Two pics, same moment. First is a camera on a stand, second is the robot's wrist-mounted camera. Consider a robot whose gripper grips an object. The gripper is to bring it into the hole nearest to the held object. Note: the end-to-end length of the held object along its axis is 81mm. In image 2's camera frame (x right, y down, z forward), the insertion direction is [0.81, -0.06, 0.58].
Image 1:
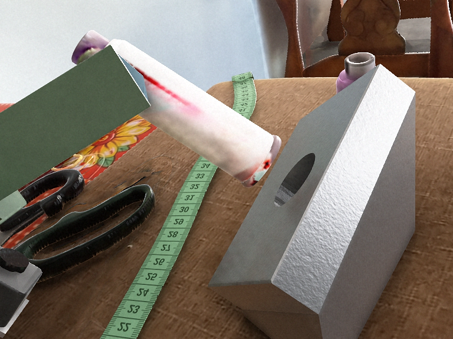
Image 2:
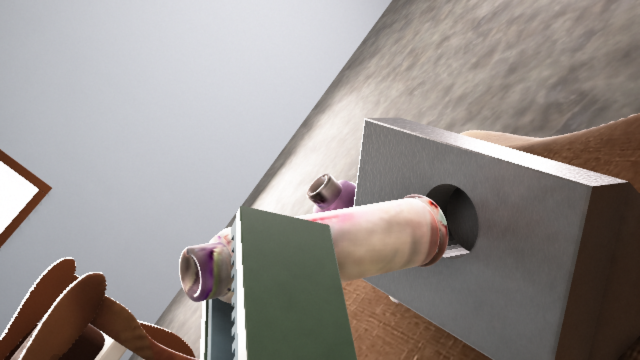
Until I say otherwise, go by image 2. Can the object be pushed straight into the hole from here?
No. Shift the object 1.5 mm toward the top of the picture and 0.9 mm away from the viewer. Then guide it straight in.
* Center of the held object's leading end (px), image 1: (263, 163)
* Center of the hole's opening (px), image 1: (294, 179)
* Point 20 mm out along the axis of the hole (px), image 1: (253, 150)
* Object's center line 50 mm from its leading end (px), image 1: (155, 90)
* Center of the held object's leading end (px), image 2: (421, 230)
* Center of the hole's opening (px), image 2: (448, 221)
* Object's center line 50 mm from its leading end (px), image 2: (292, 251)
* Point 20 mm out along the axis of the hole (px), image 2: (404, 227)
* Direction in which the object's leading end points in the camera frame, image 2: [0.80, -0.07, 0.60]
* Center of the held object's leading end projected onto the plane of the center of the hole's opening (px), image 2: (450, 225)
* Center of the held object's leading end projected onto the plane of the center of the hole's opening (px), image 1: (291, 183)
